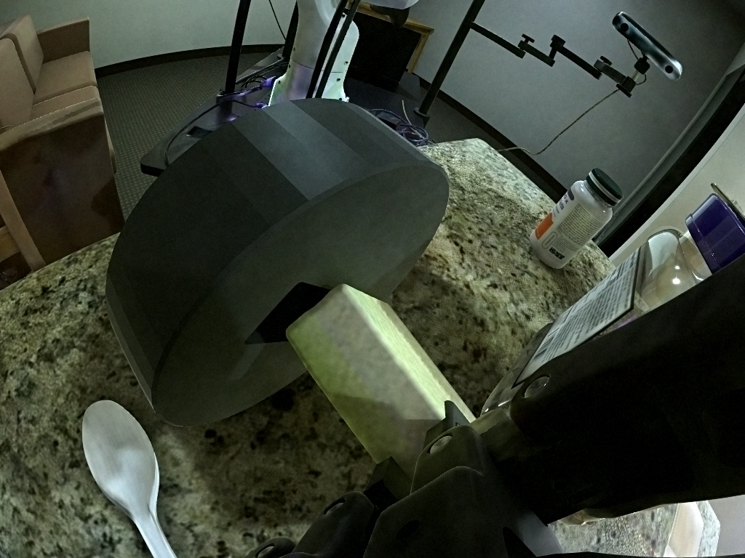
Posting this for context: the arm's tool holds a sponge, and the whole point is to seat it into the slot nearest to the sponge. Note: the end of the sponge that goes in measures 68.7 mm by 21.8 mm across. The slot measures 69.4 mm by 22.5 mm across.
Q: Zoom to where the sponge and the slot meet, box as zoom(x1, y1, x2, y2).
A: zoom(130, 170, 460, 500)
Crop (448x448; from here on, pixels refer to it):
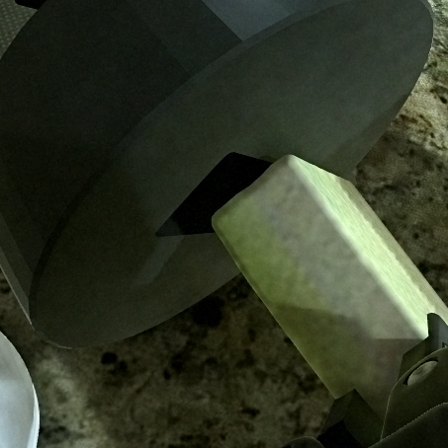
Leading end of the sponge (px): [294, 193]
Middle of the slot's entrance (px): [260, 200]
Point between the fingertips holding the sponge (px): [415, 374]
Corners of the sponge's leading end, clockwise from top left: [203, 216], [285, 148], [348, 178], [298, 217]
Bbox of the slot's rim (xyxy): [150, 151, 326, 237]
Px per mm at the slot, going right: 4.1
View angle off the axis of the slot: 74 degrees
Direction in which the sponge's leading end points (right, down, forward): [-0.59, -0.77, 0.25]
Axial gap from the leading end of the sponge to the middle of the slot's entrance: 2 mm
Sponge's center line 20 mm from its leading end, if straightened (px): [346, 249]
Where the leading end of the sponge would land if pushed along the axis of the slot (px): [288, 186]
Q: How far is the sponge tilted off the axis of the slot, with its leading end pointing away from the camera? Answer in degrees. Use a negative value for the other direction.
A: -1
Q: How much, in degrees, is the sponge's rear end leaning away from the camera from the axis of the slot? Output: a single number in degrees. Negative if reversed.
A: 1
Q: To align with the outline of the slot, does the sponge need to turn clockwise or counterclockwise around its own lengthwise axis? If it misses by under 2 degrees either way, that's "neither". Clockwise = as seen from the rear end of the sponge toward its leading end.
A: neither
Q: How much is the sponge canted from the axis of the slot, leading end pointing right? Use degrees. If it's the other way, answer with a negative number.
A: 6
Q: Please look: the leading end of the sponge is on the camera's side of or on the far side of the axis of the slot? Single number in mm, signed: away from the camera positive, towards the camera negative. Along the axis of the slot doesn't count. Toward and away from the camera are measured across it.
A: 8
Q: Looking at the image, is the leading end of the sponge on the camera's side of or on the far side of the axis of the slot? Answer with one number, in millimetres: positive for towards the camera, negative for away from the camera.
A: -8
